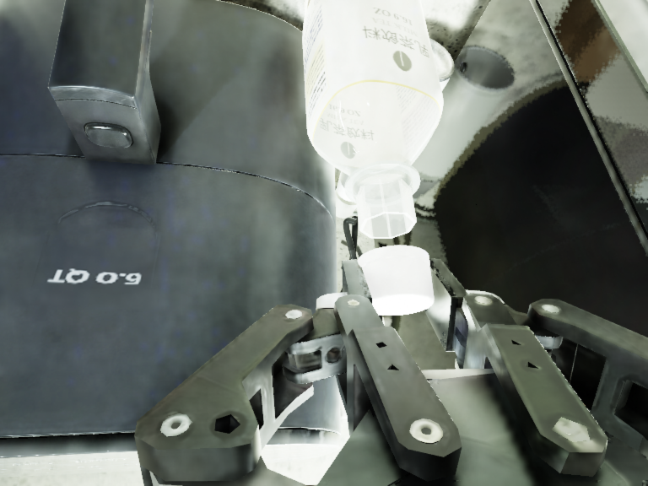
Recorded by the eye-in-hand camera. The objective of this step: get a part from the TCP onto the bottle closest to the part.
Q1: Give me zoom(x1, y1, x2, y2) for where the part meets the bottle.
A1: zoom(300, 200, 440, 340)
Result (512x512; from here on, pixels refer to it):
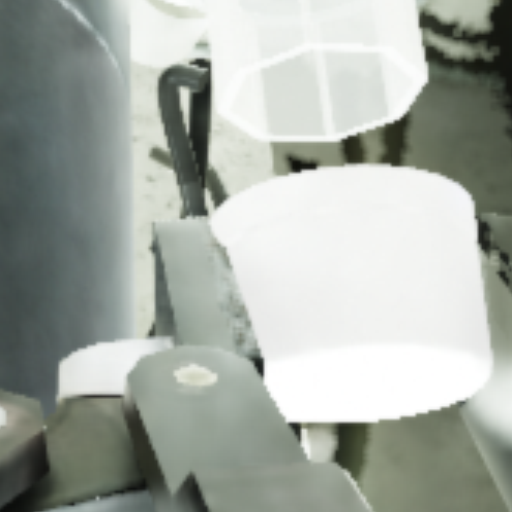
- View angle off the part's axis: 67.5°
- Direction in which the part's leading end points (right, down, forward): [-0.02, -0.90, 0.43]

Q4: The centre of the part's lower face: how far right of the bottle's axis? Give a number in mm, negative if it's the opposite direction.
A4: 0.1
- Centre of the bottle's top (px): x=320, y=95
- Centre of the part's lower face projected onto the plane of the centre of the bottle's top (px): x=324, y=112
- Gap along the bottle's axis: 13.8 mm

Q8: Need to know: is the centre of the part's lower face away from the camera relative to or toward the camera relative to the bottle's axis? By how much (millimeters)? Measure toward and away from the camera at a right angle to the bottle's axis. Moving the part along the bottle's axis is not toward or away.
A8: 4.1 mm away
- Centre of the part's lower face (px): x=339, y=219

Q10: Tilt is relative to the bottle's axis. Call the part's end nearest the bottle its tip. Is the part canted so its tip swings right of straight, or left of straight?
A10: Right

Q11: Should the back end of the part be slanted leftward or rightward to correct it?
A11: It should be slanted rightward.
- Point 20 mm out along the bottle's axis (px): x=342, y=256
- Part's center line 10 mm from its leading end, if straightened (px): x=350, y=302
